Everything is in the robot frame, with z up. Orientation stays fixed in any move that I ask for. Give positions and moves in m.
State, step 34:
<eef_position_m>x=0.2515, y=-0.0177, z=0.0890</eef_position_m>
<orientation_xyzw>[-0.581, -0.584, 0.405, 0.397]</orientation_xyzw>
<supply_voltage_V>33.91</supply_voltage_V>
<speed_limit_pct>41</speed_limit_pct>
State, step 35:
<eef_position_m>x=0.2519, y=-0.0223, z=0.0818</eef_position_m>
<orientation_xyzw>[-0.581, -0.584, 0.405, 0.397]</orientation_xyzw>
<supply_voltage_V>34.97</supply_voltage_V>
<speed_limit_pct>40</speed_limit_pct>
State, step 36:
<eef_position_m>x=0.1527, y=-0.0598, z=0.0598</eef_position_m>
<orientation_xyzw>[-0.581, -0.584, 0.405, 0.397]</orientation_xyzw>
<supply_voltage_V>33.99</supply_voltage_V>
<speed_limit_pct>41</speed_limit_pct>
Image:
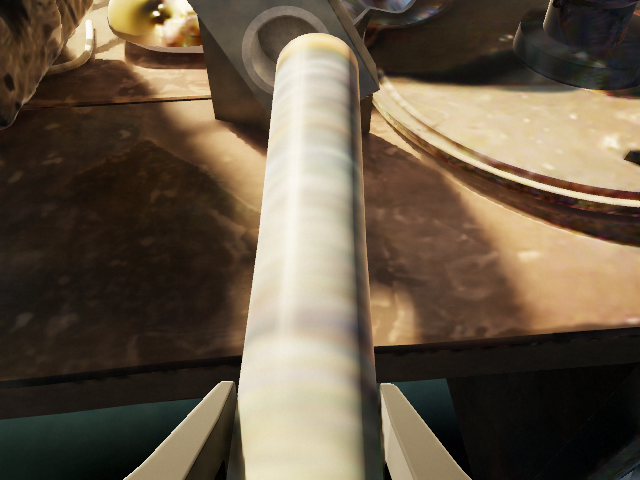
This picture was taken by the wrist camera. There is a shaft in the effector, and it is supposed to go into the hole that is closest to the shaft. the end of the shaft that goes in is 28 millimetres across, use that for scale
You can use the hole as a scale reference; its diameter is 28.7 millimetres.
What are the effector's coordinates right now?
x=0.1527, y=-0.0598, z=0.0598
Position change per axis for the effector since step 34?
x=-0.0988, y=-0.0421, z=-0.0292
